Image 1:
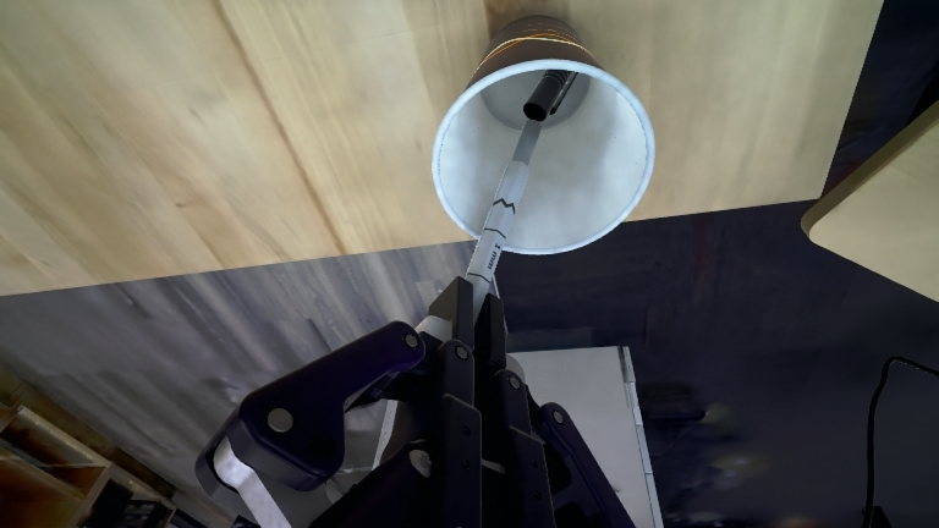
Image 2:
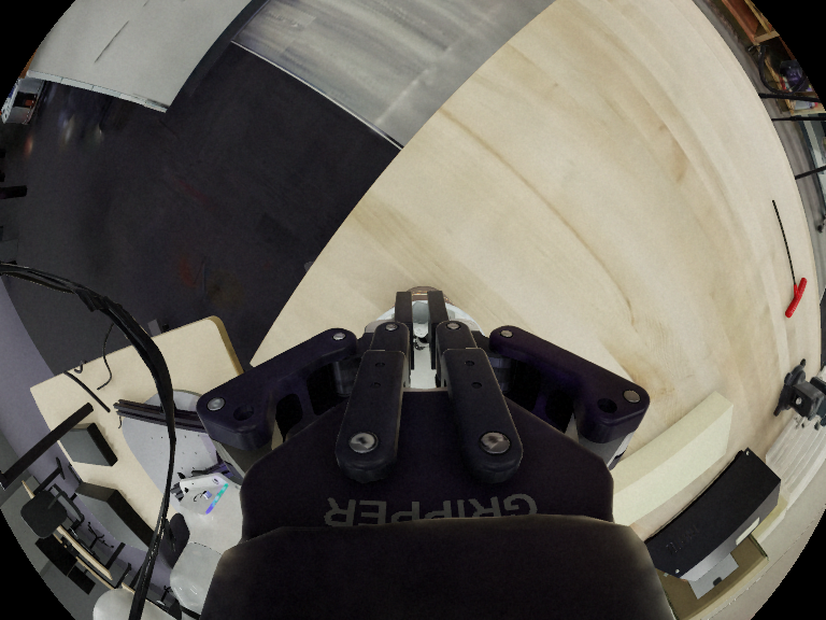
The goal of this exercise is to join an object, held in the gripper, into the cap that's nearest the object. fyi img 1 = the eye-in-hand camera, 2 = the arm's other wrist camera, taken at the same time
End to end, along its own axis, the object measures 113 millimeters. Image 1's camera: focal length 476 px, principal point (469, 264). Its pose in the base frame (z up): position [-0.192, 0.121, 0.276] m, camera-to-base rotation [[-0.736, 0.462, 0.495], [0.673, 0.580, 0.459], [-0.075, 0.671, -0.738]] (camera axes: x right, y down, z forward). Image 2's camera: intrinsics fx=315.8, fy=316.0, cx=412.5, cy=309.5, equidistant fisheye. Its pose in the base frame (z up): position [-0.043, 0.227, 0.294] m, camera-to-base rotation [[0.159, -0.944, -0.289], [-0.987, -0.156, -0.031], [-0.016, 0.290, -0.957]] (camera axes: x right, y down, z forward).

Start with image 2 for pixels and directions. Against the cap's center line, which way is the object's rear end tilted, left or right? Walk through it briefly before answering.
Leading end at (421, 331)
50 mm back along its center line: (420, 325)
If it were straight, that would be at (429, 317)
The difference has a component of 8.7 px left
At about 1.54 px/mm, that's 8.7 / 1.54 = 5.6 mm
Its rear end leans asin(5.6 / 50) = 6° that way, so its leading end points right
Answer: left

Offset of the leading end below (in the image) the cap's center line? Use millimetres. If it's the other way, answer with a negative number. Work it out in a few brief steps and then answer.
Leading end at (421, 331), cap at (425, 336)
Gap along the axis ≈ 4.5 mm
Pushed straight in, it lands at (420, 332)
Its miss has a component of 3.3 px up in the image
Scale that way ≈ 1.21 px/mm
Offset = 3.3 / 1.21 = 2.7 mm
Answer: -2.7

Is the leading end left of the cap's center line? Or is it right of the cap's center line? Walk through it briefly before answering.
Leading end at (421, 331), cap at (425, 336)
Gap along the axis ≈ 4.5 mm
Pushed straight in, it lands at (420, 332)
Its miss has a component of 4.8 px left
Scale that way ≈ 1.22 px/mm
Offset = 4.8 / 1.22 = 3.9 mm
Answer: left

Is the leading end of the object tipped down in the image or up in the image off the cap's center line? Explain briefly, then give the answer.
Leading end at (421, 331)
50 mm back along its center line: (420, 325)
If it were straight, that would be at (429, 317)
The difference has a component of 8.7 px down in the image
At about 1.51 px/mm, that's 8.7 / 1.51 = 5.8 mm
Its rear end leans asin(5.8 / 50) = 7° that way, so its leading end points up in the image
Answer: up
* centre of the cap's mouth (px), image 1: (534, 112)
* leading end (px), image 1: (532, 126)
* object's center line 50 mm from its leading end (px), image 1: (503, 208)
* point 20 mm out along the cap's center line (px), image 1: (516, 142)
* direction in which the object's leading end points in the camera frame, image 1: [0.32, -0.85, 0.42]
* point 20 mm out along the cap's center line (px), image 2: (428, 331)
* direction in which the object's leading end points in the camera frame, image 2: [0.03, 0.14, 0.99]
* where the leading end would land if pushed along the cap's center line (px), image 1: (536, 120)
